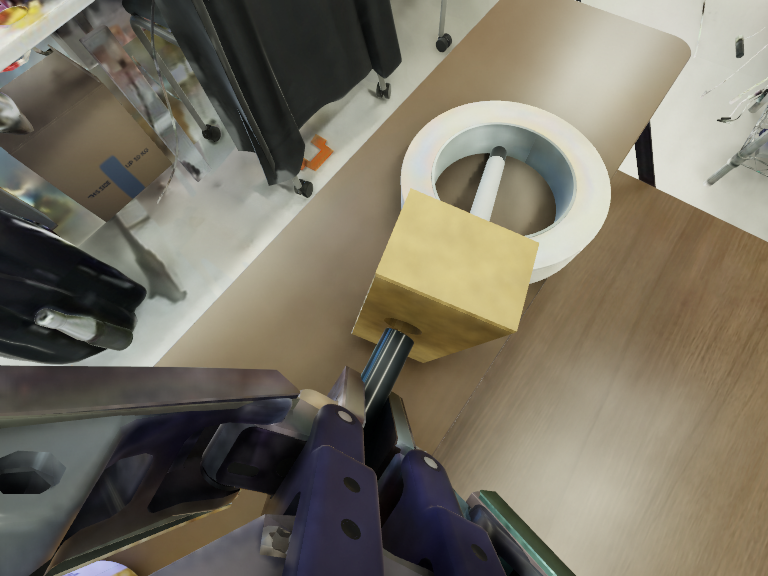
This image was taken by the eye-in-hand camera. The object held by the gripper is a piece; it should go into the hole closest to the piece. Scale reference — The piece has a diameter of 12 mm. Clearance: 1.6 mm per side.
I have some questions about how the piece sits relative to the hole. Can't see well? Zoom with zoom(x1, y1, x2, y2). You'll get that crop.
zoom(330, 300, 460, 430)
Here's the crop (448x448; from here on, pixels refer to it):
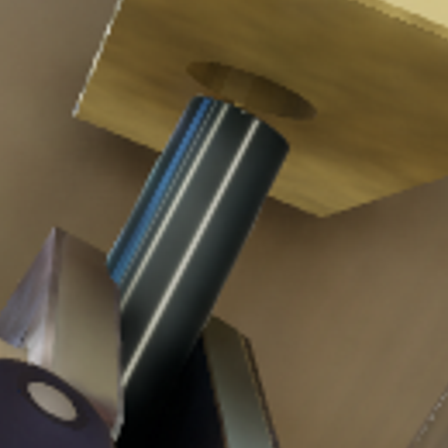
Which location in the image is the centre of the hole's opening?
(250, 91)
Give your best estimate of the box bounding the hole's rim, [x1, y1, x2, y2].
[185, 61, 316, 119]
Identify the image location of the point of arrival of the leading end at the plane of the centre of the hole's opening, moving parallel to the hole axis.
(251, 91)
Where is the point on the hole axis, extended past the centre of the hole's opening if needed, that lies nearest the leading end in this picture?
(239, 122)
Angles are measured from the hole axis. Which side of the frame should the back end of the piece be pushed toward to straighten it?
Right
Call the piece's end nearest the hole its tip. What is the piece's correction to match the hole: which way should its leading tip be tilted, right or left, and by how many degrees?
Left, 6 degrees
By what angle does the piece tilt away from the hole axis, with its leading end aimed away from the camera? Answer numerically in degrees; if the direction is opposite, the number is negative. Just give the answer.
2
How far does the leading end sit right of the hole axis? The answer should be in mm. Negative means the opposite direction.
0
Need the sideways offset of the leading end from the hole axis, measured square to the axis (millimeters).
0 mm
